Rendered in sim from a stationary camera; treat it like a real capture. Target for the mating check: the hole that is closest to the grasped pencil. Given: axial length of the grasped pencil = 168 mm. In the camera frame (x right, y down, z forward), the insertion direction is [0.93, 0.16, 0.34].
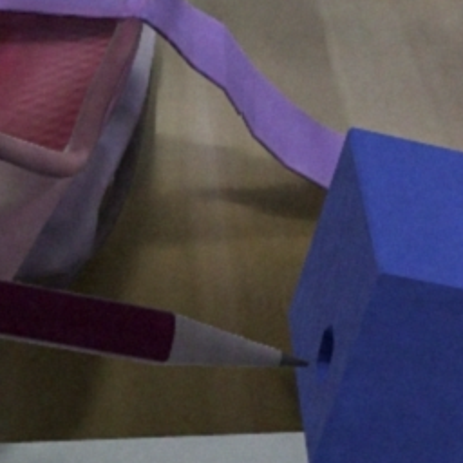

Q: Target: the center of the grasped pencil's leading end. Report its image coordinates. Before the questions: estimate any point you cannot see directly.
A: (308, 364)

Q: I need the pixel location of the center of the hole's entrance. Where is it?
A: (325, 354)

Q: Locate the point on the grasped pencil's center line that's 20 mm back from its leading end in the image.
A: (176, 340)

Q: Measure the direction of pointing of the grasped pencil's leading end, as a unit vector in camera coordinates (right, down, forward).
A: [0.92, 0.17, 0.36]

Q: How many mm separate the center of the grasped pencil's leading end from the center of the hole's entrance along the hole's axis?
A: 2.6 mm

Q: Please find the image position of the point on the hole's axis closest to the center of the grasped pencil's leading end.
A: (308, 351)

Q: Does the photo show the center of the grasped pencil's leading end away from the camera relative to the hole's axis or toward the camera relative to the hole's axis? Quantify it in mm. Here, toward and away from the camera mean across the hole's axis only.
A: 1.2 mm toward

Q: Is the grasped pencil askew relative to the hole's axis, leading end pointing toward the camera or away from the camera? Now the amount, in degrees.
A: 1° away
